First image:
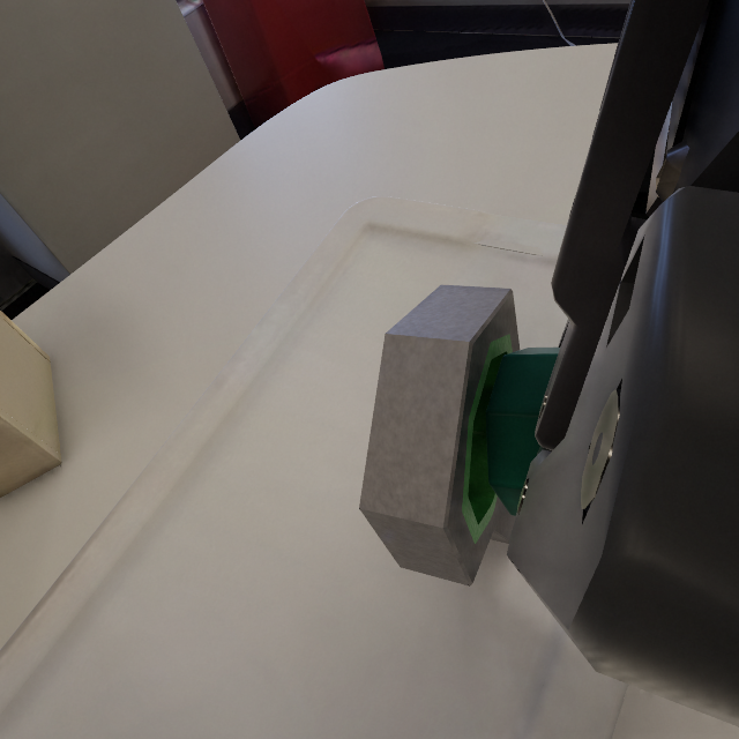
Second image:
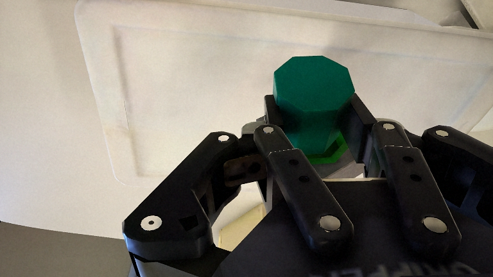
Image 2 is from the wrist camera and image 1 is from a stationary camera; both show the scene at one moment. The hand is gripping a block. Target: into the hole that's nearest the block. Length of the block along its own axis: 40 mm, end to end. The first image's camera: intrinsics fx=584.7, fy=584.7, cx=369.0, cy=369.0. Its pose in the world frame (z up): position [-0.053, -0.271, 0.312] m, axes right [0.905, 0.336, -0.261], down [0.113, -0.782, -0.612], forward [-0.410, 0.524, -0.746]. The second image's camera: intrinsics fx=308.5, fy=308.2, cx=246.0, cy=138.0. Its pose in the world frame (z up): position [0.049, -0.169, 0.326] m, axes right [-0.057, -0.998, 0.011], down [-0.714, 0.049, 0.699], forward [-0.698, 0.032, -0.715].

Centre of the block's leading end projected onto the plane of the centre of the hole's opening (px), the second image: [303, 133]
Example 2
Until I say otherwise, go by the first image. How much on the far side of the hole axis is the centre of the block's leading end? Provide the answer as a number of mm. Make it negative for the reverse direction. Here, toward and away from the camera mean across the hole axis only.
2.2
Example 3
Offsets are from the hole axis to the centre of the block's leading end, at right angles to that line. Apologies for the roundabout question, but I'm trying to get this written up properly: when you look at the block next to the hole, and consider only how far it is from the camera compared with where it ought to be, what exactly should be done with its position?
Move it closer to the camera
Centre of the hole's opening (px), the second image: [308, 134]
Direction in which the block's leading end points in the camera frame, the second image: [0.03, 0.56, 0.83]
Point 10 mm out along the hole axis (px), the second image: [310, 121]
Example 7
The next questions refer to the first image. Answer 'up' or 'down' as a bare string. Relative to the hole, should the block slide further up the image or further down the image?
down
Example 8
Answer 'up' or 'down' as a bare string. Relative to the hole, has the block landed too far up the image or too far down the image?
up
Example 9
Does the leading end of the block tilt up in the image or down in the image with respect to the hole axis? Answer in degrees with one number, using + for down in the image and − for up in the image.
4.5
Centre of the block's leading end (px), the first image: [516, 428]
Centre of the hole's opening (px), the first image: [493, 435]
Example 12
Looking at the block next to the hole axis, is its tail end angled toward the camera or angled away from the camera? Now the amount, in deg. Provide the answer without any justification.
Toward, 10.5 degrees
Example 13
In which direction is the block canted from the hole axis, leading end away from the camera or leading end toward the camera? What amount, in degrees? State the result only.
Away, 10.5 degrees
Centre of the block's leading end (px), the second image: [303, 128]
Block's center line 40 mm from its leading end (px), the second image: [313, 79]
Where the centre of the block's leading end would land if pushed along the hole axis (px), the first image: [496, 425]
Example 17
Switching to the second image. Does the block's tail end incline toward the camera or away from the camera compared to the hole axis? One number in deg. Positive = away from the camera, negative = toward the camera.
-10.8
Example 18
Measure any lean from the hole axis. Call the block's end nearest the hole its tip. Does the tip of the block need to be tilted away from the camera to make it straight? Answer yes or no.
no
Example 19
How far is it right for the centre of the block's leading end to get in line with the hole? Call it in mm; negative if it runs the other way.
3.4
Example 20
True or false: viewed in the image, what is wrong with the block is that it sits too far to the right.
False
